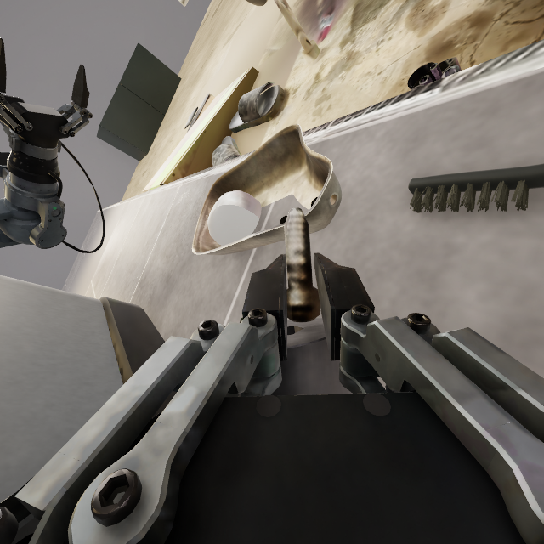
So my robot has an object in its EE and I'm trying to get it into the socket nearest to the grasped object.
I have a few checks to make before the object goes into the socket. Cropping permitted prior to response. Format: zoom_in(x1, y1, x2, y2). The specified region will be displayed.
zoom_in(200, 160, 410, 370)
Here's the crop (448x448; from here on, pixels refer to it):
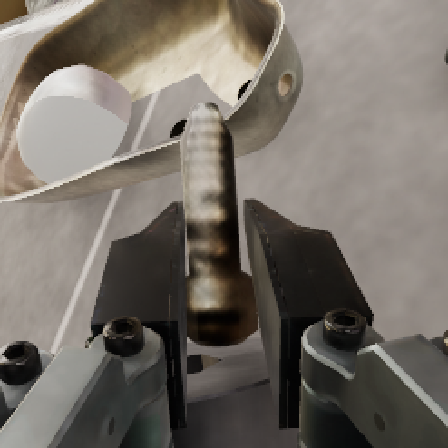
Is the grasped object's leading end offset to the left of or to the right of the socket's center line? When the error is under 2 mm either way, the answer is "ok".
Right
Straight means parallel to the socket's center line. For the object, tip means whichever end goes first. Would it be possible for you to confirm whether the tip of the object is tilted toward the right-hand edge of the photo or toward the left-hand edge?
It is tilted toward the left-hand edge.
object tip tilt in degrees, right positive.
-5
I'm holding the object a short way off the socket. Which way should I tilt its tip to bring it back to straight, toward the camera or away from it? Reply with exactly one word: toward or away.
toward
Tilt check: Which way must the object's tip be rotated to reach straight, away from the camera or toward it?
The tip must be rotated 5° toward the camera.
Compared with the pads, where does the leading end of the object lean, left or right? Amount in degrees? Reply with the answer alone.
Right, 1°
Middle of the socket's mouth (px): [176, 366]
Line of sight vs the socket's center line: 78°
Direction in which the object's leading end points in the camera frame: [0.07, 0.99, 0.07]
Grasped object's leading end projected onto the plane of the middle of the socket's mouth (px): [222, 360]
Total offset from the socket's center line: 10.9 mm
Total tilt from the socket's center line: 7°
